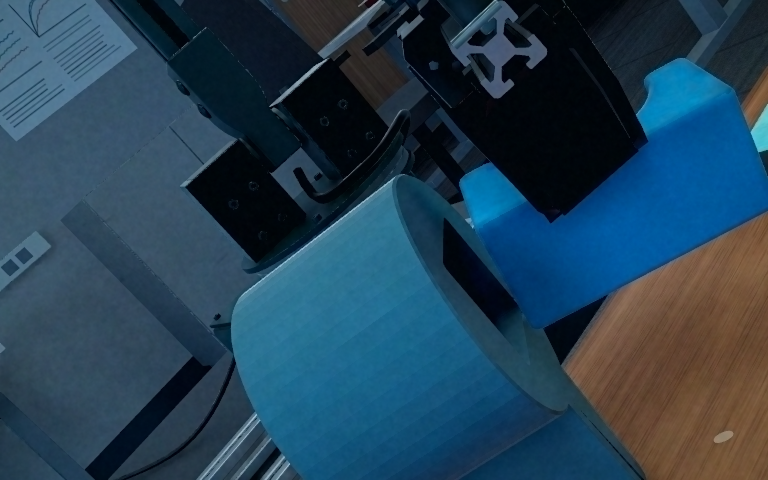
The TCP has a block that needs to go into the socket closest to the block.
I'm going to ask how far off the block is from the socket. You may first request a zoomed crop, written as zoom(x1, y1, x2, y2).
zoom(328, 40, 768, 480)
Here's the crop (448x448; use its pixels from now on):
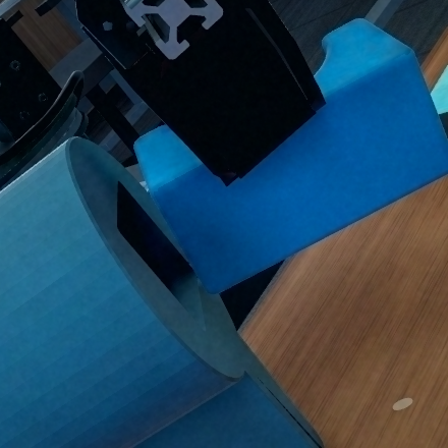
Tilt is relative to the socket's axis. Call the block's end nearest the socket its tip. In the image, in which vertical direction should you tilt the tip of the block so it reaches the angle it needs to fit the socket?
Down
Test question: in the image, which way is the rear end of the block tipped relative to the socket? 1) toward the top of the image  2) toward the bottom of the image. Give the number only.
2
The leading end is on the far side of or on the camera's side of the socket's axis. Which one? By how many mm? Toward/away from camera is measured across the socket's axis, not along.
0.7 mm to the far side
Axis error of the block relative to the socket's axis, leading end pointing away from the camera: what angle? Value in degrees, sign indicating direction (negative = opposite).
-7
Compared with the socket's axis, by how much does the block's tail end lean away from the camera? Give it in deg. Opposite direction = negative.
7
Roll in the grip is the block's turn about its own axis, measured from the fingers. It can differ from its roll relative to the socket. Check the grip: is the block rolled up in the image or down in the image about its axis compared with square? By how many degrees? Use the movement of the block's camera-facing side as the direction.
7° down
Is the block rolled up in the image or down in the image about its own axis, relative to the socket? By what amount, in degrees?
8° down
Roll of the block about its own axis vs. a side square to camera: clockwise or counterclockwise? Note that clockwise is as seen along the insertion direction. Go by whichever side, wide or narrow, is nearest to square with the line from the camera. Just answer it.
Counterclockwise
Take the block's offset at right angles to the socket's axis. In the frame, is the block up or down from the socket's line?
It's up from the line in the frame.
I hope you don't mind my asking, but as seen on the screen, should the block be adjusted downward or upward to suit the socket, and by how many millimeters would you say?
Downward, 5.3 mm
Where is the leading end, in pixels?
(168, 217)
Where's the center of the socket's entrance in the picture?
(159, 252)
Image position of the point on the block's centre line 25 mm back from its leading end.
(269, 165)
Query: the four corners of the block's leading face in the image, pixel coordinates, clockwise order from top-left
(129, 140), (185, 238), (209, 300), (148, 193)
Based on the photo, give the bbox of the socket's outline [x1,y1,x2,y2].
[117, 178, 206, 334]
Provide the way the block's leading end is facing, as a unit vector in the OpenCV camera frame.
[-0.87, 0.46, 0.17]
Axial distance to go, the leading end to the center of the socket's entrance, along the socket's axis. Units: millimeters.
6.1 mm
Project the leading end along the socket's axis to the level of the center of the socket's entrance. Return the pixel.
(146, 233)
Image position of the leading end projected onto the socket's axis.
(181, 237)
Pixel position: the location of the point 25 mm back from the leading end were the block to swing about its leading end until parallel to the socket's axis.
(261, 152)
